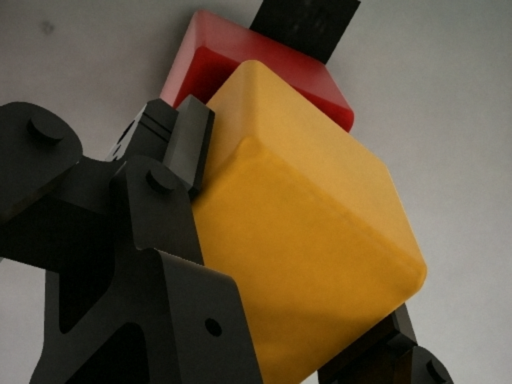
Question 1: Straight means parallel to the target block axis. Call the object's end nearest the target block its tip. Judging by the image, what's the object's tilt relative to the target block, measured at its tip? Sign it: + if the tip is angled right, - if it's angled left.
5°
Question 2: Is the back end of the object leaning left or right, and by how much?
Left, 5°
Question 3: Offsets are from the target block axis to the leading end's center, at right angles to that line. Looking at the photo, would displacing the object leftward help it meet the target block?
Yes
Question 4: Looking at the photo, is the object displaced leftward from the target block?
No
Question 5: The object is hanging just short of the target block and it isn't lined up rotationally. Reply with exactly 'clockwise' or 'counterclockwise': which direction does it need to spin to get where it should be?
counterclockwise
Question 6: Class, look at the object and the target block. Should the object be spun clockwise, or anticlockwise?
anticlockwise
